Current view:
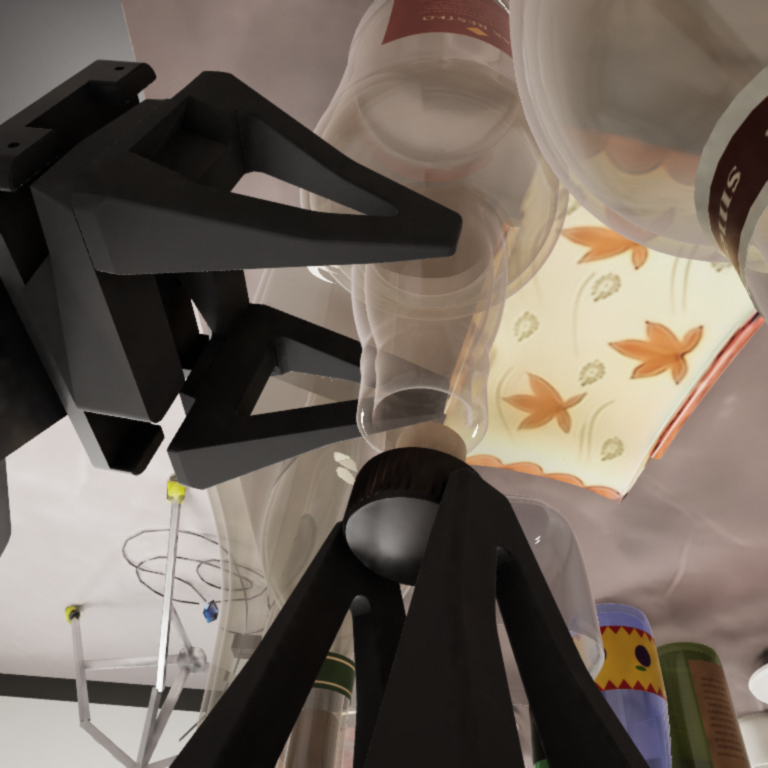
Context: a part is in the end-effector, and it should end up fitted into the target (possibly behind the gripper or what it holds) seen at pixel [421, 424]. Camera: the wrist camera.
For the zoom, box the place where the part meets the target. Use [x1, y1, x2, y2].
[330, 380, 610, 660]
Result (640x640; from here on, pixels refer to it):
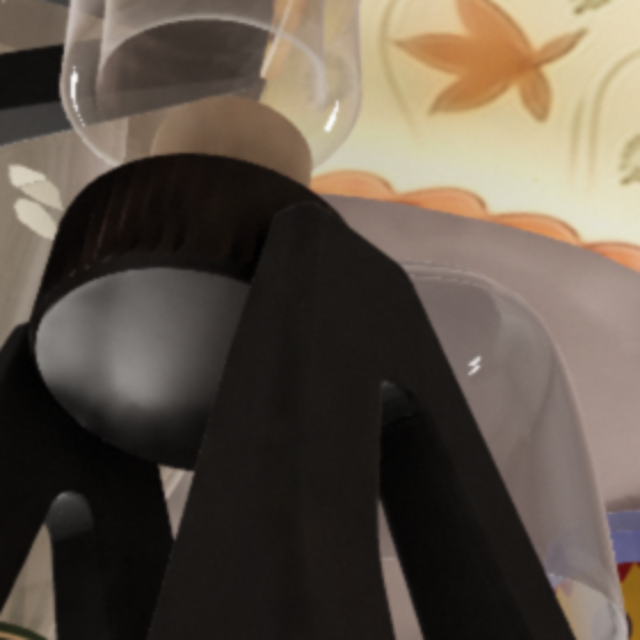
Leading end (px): [233, 150]
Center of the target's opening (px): [210, 102]
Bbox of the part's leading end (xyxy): [155, 90, 313, 207]
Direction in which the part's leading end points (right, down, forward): [0.19, -0.61, 0.77]
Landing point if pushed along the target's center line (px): [235, 103]
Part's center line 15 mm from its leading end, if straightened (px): [229, 278]
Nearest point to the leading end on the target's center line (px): [207, 150]
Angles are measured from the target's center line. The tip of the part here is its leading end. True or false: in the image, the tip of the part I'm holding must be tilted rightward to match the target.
False
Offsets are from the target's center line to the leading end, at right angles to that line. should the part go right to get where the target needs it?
no
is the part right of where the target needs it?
yes
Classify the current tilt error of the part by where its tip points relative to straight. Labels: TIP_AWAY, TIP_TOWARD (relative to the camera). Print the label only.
TIP_AWAY
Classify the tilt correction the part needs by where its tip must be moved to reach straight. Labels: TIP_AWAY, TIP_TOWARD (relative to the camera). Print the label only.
TIP_TOWARD
